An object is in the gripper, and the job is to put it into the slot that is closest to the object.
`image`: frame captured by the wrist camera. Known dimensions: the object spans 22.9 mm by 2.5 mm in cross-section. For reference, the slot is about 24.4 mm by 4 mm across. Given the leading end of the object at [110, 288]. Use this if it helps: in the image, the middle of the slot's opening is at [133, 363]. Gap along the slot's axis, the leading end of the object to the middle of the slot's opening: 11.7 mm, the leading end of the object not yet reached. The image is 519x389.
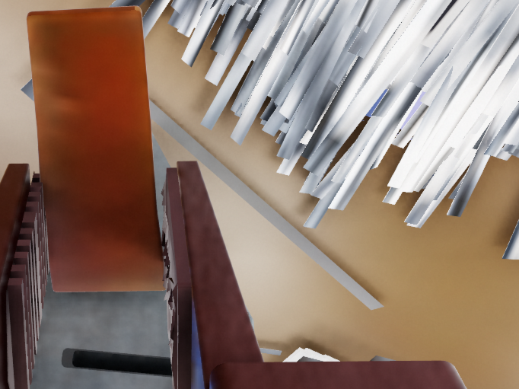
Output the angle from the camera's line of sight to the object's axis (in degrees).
42

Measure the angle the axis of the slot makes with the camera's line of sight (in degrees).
37

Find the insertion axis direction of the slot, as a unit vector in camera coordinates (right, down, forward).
[-0.06, 0.78, 0.62]

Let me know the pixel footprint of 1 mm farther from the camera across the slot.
4.1

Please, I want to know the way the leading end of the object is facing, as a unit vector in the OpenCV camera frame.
[0.07, 0.79, 0.62]

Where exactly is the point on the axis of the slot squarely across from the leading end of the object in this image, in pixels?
[138, 326]

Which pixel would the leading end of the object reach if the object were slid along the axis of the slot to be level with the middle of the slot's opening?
[106, 326]

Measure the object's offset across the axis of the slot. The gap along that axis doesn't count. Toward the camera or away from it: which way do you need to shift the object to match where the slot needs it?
Toward

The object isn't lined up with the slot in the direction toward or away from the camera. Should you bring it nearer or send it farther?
Nearer

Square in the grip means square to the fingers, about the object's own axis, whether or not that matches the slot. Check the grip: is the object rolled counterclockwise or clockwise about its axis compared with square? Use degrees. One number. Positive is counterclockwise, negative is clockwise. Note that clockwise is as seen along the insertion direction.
-1

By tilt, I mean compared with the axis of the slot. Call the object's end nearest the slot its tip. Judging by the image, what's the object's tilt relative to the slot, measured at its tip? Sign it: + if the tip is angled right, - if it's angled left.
7°

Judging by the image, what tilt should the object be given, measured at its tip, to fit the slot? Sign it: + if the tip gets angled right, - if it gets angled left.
-7°

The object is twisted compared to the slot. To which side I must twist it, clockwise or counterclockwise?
Clockwise
